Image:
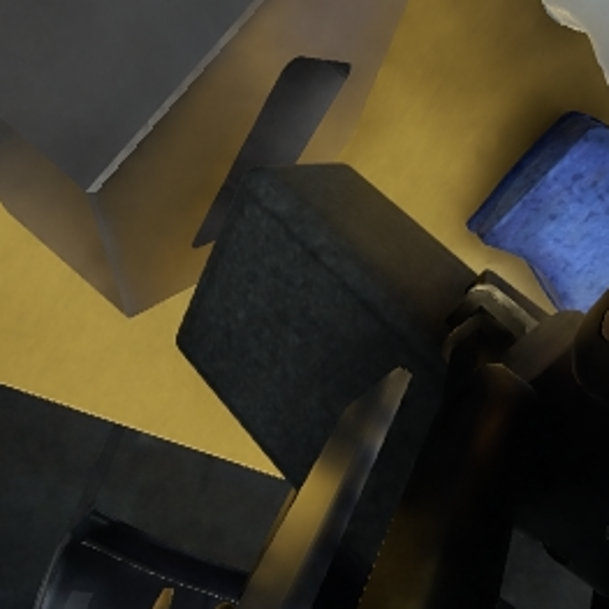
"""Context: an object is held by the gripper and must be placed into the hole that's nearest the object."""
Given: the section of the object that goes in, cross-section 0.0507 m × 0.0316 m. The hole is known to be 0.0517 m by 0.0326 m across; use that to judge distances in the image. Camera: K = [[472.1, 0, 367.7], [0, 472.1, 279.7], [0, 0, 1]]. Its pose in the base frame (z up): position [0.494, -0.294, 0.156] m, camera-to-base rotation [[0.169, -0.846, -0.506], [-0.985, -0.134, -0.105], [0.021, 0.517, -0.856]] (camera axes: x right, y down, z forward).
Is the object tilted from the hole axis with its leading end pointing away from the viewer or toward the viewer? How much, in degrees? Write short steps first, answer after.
If it were straight, the object would be seen about 75° from end-on
It's seen about 61° from end-on
Its tail end leans 75 - 61 = 14° toward the viewer, so its leading end points away from the viewer
Answer: 14° away

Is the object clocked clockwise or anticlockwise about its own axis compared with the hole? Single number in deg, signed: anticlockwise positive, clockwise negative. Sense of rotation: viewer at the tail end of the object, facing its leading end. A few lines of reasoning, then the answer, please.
Across its leading end, its midline runs from (220, 320) to (298, 158)
Matched to the hole, that would run from (217, 321) to (301, 158)
So it's rolled about 2° anticlockwise
Answer: 2

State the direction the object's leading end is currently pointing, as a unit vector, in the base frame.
[0.29, 0.74, -0.60]

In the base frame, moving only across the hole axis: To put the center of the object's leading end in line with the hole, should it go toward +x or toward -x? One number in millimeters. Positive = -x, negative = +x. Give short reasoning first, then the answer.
Move toward the bottom of the picture ≈ -19.0 mm, along [-0.75, 0.54, 0.39]
Move away from the viewer ≈ 5.2 mm, along [-0.54, -0.13, -0.83]
x: -19.0 × -0.75 + 5.2 × -0.54 = 11.4 mm
Answer: -11.4

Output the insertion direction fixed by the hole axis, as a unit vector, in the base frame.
[0.40, 0.83, -0.39]

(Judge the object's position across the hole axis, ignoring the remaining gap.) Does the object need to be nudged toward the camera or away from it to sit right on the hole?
Away from it

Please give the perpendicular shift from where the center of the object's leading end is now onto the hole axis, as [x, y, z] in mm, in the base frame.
[11.3, -10.9, -11.8]
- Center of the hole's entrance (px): (272, 156)
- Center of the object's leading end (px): (254, 248)
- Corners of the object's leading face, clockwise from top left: (243, 157), (340, 159), (262, 306), (168, 338)
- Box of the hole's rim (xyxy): [186, 52, 355, 252]
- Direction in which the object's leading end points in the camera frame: [-0.69, -0.66, 0.29]

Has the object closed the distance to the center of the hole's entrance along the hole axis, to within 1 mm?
No
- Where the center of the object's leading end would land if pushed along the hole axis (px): (213, 212)
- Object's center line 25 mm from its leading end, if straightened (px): (338, 320)
